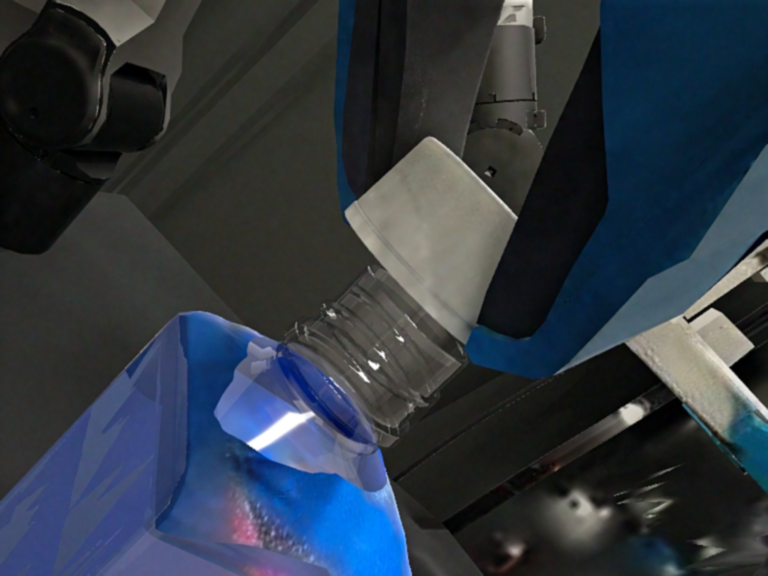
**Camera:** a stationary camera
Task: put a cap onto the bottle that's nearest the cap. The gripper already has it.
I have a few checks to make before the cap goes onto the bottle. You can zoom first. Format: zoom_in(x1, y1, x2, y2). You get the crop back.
zoom_in(200, 90, 560, 450)
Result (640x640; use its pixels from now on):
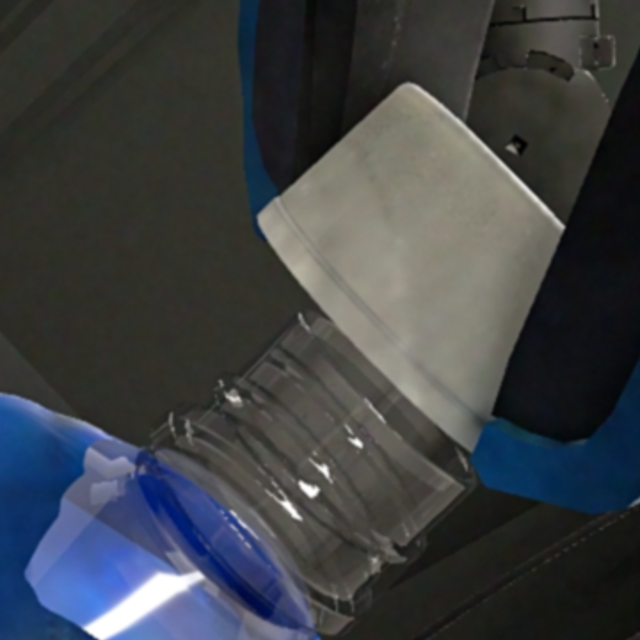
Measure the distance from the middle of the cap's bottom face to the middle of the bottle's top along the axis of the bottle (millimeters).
6
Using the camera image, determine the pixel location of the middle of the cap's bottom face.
x=377, y=337
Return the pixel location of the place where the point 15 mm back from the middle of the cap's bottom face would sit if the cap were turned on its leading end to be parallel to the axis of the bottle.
x=467, y=249
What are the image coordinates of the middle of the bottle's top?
x=390, y=392
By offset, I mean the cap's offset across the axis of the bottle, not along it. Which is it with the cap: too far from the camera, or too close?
Too close to the camera, 14 mm.
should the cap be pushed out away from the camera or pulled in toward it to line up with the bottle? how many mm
pushed out away from the camera, 14 mm
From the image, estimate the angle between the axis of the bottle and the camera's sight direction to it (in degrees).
81
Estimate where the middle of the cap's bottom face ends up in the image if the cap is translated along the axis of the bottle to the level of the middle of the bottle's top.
x=343, y=370
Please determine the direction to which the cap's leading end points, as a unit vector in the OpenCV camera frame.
[-0.71, 0.69, 0.15]
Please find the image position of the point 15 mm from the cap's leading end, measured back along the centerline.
x=468, y=249
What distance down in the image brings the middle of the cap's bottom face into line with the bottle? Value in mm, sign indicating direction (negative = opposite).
6
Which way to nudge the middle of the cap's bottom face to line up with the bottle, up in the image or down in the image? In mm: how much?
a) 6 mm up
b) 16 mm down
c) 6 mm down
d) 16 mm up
c
